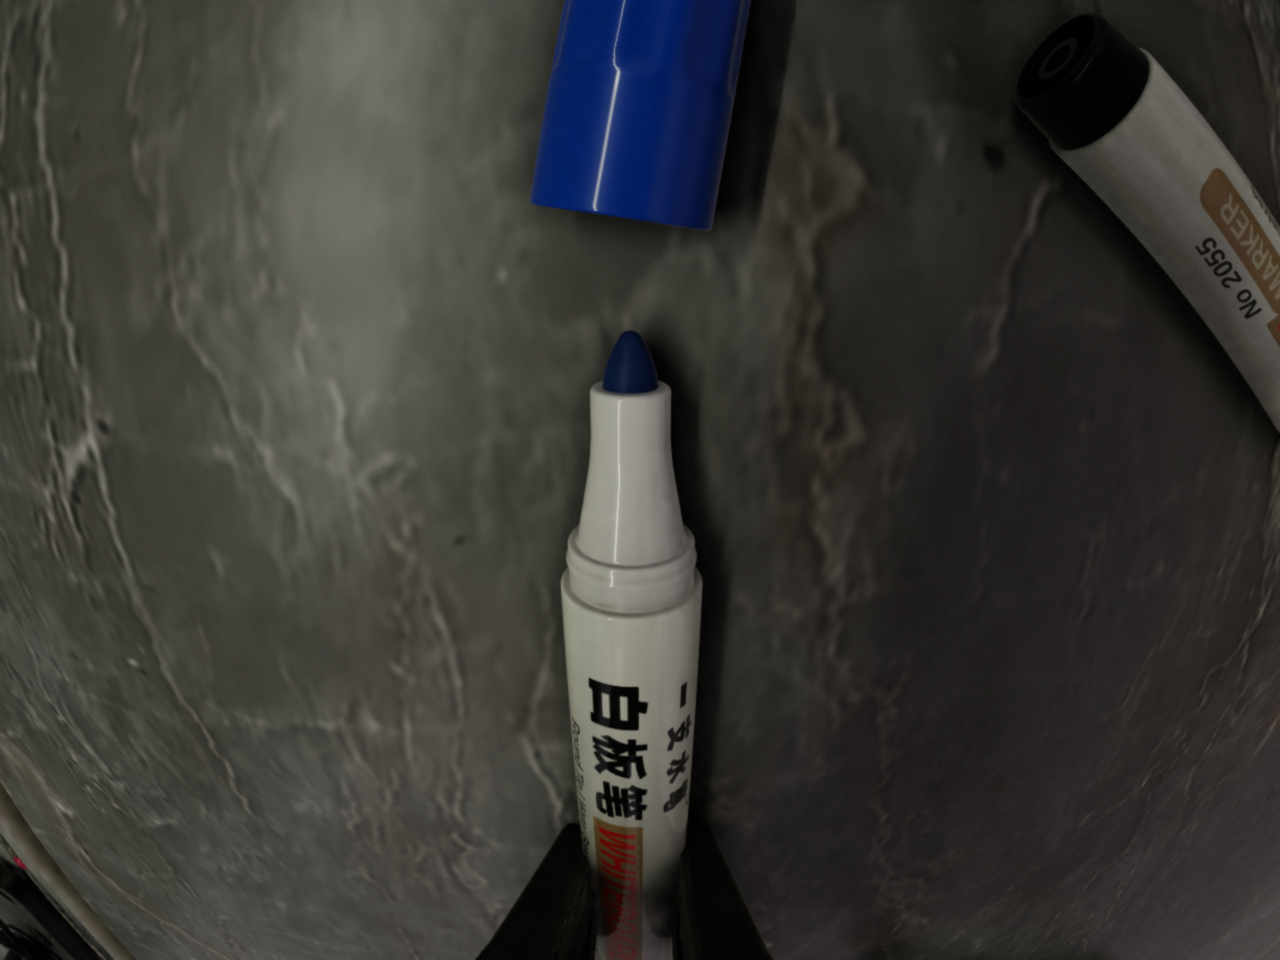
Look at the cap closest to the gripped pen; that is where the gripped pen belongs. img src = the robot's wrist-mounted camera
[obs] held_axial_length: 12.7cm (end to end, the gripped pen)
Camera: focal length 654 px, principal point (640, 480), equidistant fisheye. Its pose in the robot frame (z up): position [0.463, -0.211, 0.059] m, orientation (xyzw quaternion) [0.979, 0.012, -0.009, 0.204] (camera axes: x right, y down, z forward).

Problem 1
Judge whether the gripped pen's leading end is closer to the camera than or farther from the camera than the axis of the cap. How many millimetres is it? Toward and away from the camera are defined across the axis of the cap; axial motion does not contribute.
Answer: Unclear from this view: somewhere between 4.0 mm closer and 8.0 mm farther. A closer look or another angle would help.

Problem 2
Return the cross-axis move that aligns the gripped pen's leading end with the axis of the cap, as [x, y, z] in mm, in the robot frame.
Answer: [-2.1, 0.3, 2.1]

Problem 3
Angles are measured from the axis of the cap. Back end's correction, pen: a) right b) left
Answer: b

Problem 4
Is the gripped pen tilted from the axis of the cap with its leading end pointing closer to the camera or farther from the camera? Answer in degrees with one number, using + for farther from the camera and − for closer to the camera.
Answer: 1

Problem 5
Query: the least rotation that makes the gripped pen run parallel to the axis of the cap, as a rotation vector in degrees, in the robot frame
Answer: [1, 0, -9]

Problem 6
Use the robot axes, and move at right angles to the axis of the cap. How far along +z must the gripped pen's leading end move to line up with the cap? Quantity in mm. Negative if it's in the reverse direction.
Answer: 2.1

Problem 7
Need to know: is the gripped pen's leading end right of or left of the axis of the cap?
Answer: right

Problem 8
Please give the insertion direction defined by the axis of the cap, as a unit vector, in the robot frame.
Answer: [0.14, 0.99, 0.00]
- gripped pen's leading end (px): (630, 330)
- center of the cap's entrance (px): (620, 215)
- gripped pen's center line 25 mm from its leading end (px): (631, 589)
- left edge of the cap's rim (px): (541, 205)
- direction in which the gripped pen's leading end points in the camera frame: [0.00, -0.92, -0.39]
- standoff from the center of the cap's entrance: 9.3 mm
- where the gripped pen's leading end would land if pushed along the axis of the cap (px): (648, 219)
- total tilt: 9°
